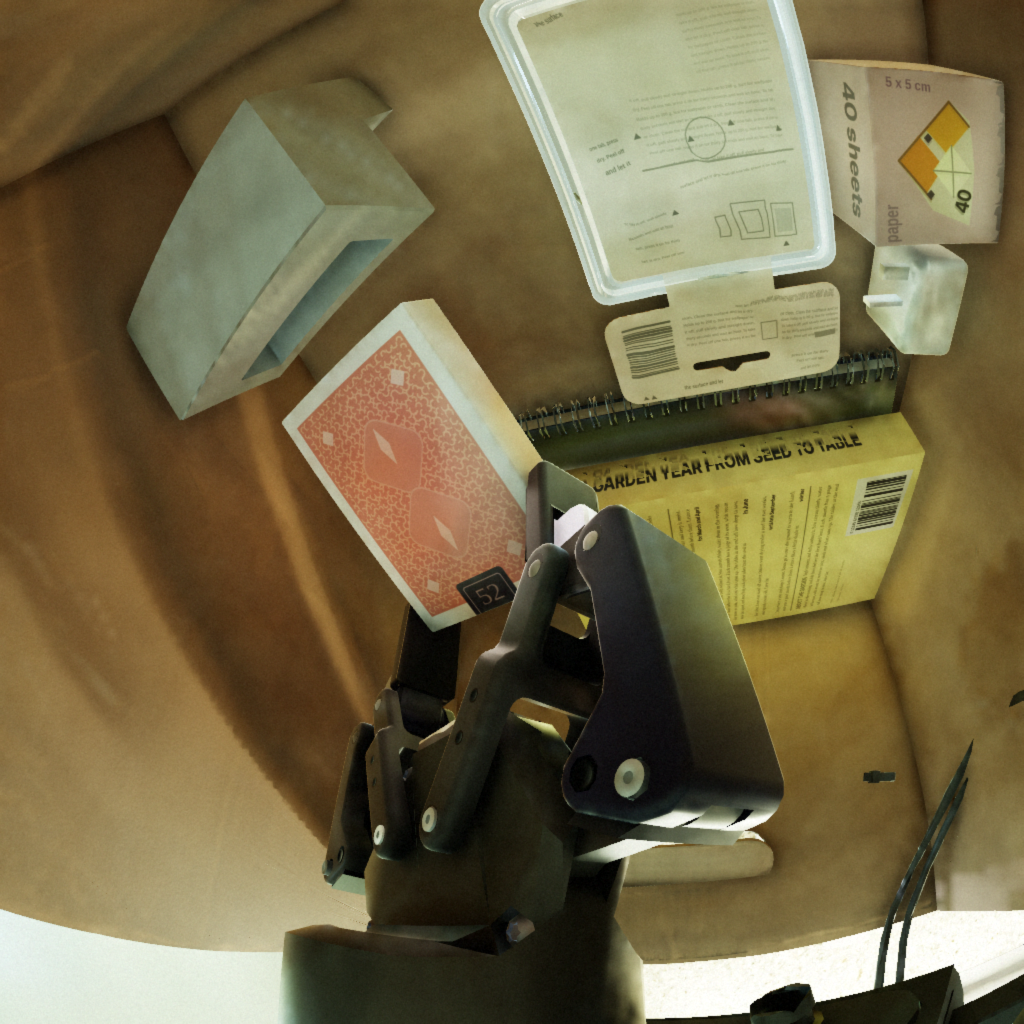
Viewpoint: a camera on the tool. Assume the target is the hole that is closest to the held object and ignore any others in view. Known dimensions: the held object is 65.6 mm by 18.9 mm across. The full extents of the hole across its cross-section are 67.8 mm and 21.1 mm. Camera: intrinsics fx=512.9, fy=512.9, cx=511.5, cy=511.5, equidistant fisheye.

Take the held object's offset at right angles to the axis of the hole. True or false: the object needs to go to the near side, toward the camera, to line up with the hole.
True

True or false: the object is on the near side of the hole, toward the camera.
False

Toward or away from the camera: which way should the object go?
Toward the camera

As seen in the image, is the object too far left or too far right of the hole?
Too far right

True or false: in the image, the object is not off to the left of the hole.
True

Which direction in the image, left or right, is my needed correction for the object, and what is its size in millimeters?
Left, 2 mm
